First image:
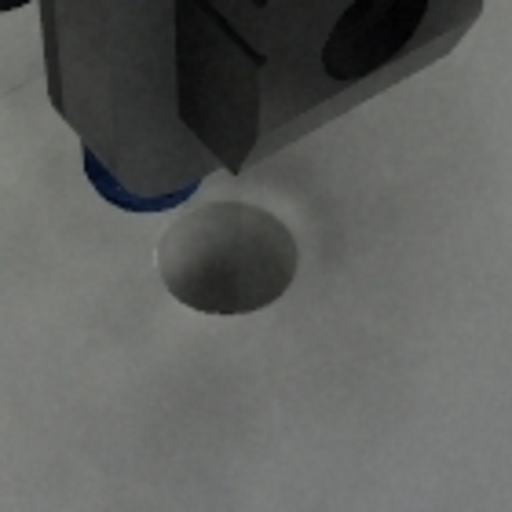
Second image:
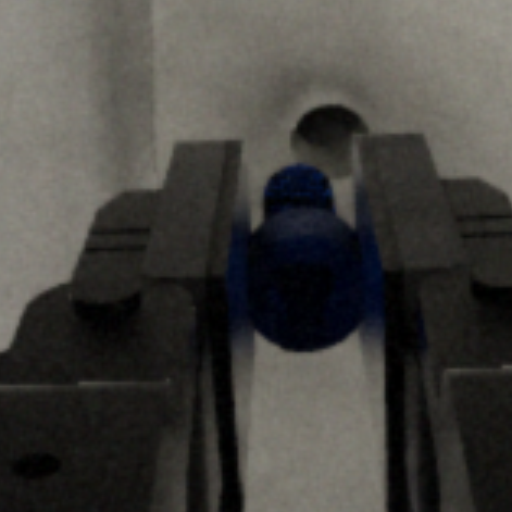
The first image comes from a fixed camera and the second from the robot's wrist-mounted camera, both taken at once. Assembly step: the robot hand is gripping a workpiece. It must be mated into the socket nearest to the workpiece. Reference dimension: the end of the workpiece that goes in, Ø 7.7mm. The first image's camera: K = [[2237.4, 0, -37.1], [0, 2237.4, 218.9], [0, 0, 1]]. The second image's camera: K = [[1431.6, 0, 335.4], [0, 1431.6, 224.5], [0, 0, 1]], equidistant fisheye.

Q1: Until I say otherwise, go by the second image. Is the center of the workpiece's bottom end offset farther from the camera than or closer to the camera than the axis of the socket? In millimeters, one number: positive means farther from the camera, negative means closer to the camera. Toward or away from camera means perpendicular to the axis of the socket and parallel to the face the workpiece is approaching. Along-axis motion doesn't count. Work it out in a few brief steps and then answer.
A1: The second image: leading end at [298, 196], socket at [330, 143]
The first image: leading end at [144, 164], socket at [226, 255]
Let g be the gap along the axis, d the offset away from the second image's camera, and s the offset to the right in the second image
s ≈ -4.4 mm
In the second image it looks 5.1 mm out along the axis: 0.31 g + 0.95 d + 0.04 s = 5.1
In the first image it looks 5.7 mm out along the axis: 0.58 g - 0.53 d - 0.61 s = 5.7
Solving: g = 7.9 mm, d = 3.0 mm
Final answer: 3.0
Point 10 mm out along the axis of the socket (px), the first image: [226, 161]
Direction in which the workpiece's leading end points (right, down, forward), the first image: [0.10, 0.59, 0.80]
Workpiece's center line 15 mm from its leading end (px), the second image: [302, 248]
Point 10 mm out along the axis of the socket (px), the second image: [335, 172]
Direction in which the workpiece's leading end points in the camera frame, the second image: [-0.05, -0.37, 0.93]
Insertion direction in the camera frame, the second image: [-0.06, -0.36, 0.93]
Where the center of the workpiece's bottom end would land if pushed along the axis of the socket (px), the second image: [295, 173]
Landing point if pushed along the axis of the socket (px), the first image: [148, 238]
